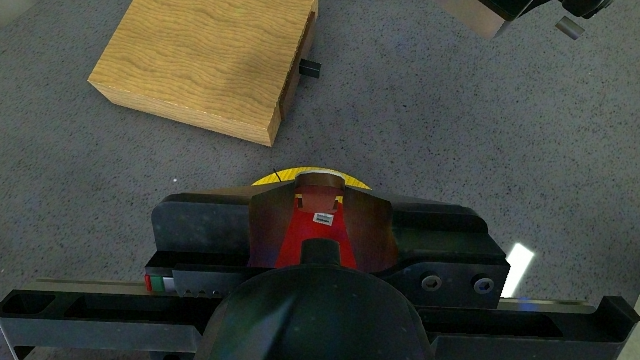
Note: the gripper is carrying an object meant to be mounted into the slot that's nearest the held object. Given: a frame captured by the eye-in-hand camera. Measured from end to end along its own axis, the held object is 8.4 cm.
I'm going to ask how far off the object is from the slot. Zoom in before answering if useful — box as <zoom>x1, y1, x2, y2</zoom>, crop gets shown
<zoom>260, 160, 360, 260</zoom>
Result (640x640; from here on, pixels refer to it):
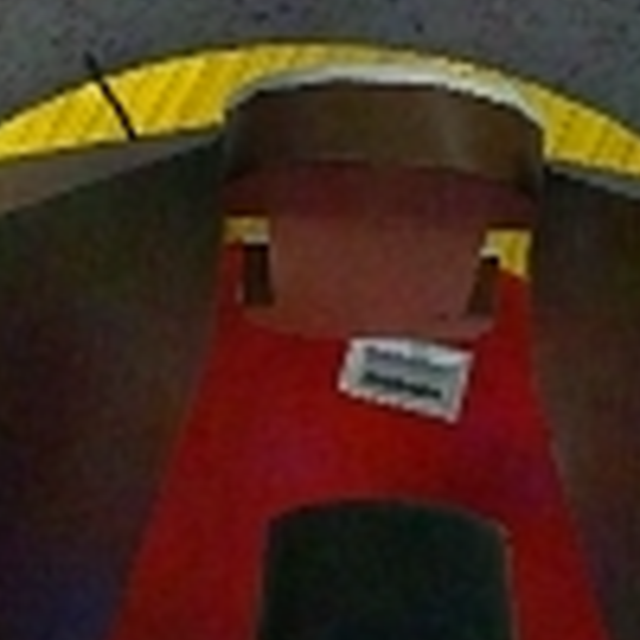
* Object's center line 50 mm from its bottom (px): (375,224)
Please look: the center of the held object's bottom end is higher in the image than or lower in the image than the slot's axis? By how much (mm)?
Higher, 3.7 mm
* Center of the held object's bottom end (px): (364,333)
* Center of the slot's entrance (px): (405,371)
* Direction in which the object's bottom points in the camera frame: [-0.03, 0.29, 0.96]
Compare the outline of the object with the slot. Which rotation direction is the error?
Counterclockwise
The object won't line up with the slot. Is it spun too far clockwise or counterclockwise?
It's spun 12° too far counterclockwise.
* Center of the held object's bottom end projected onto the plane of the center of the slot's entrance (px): (362,340)
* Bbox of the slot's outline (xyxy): [349, 334, 460, 409]
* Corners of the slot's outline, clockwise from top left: (362,334), (460,360), (448,409), (349,383)
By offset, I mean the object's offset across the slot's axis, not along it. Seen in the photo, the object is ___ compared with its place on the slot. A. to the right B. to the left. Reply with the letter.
B
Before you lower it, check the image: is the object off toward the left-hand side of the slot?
Yes
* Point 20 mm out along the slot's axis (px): (414,339)
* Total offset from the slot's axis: 6.1 mm
